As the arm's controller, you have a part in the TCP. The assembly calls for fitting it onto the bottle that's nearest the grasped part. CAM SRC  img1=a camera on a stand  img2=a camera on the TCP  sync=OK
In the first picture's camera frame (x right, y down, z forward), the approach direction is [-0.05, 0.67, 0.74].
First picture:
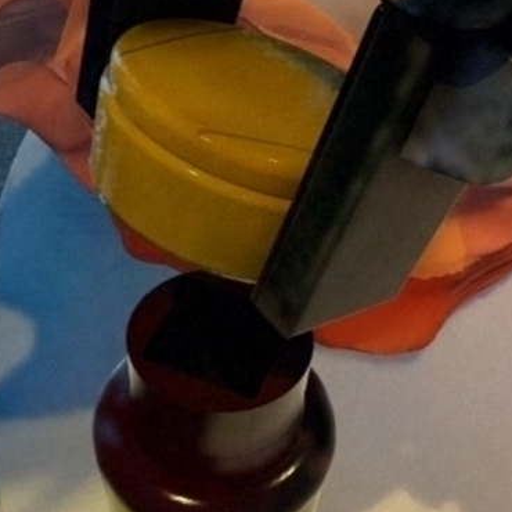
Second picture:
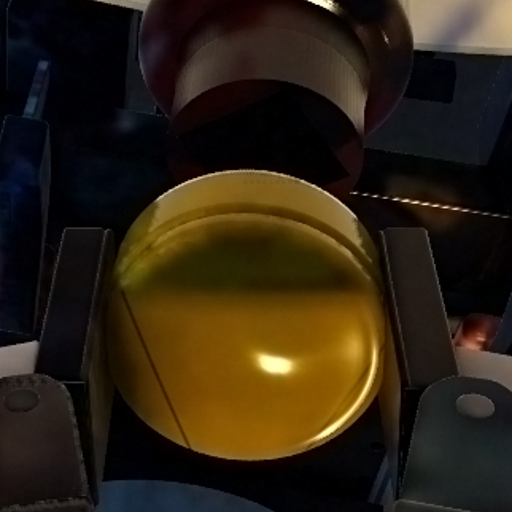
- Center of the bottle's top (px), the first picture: [221, 333]
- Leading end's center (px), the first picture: [230, 190]
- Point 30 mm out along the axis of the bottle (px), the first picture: [228, 197]
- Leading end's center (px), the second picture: [246, 289]
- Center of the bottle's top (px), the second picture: [263, 155]
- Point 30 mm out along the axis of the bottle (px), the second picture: [249, 288]
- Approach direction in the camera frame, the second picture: [0.15, -0.68, 0.72]
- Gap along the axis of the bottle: 31 mm
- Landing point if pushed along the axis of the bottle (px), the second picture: [261, 153]
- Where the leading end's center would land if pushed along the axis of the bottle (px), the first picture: [222, 331]
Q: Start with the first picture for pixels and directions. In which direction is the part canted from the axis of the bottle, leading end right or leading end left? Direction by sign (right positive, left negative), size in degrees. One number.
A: -14.5
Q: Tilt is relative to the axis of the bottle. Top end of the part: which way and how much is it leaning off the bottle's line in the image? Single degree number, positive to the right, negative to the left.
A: 14.5°
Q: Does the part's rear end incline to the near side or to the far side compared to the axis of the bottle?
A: Far side
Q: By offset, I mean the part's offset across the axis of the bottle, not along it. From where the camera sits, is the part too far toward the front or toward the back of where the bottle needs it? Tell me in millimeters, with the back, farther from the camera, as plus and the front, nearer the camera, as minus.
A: +1 mm
